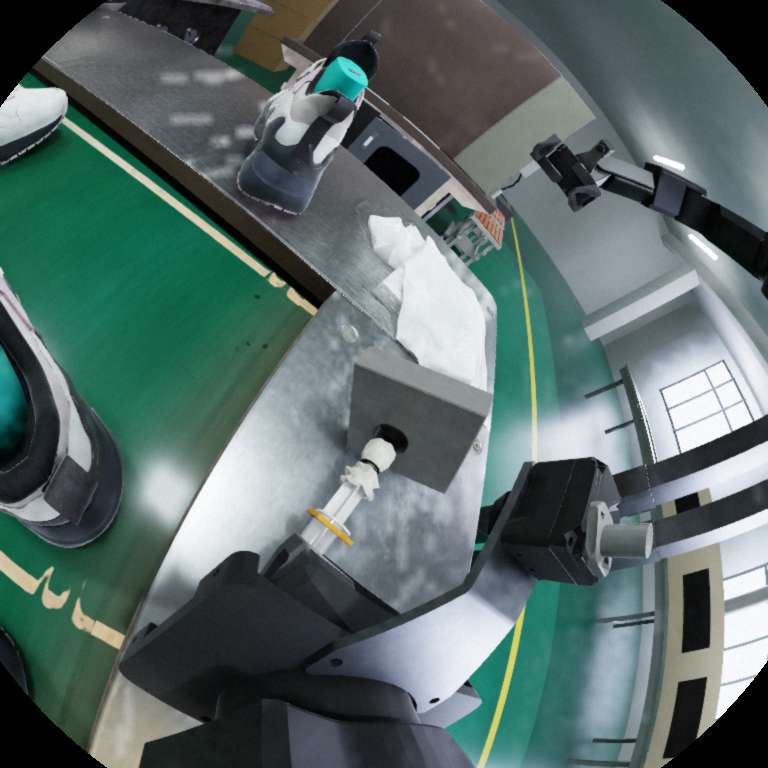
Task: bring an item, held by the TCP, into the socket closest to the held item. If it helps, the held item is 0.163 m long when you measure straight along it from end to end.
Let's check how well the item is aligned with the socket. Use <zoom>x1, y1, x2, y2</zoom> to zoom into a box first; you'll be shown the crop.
<zoom>330, 400, 460, 530</zoom>
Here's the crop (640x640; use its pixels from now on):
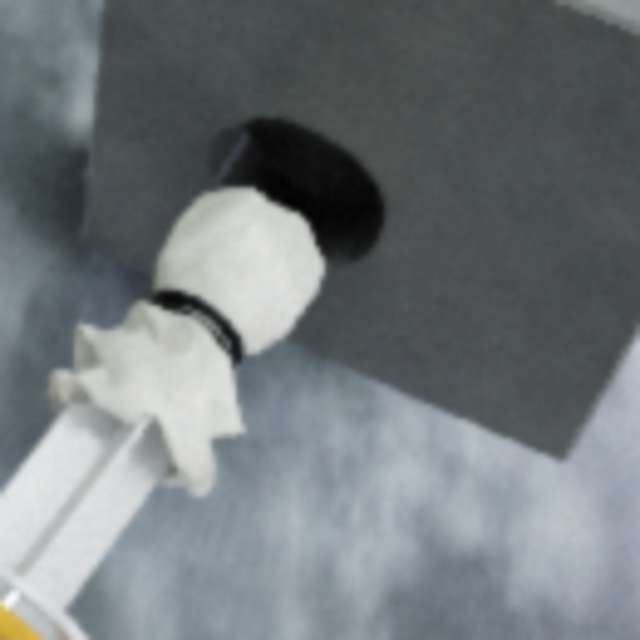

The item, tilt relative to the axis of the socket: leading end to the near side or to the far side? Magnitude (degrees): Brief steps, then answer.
Leading end at (278, 220)
50 mm back along its center line: (52, 529)
If it were straight, that would be at (88, 528)
The difference has a component of 24.6 px to the far side
At about 3.52 px/mm, that's 24.6 / 3.52 = 7.0 mm
Its back end leans asin(7.0 / 50) = 8° that way, so its leading end points to the near side
Answer: 8° to the near side

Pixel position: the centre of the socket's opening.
(296, 193)

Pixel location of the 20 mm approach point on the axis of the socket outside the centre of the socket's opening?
(227, 306)

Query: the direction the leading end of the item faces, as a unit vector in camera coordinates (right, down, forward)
[0.51, -0.61, 0.60]

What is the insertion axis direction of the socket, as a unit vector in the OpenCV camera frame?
[0.42, -0.56, 0.71]

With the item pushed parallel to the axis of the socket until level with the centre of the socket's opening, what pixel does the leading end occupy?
(288, 204)
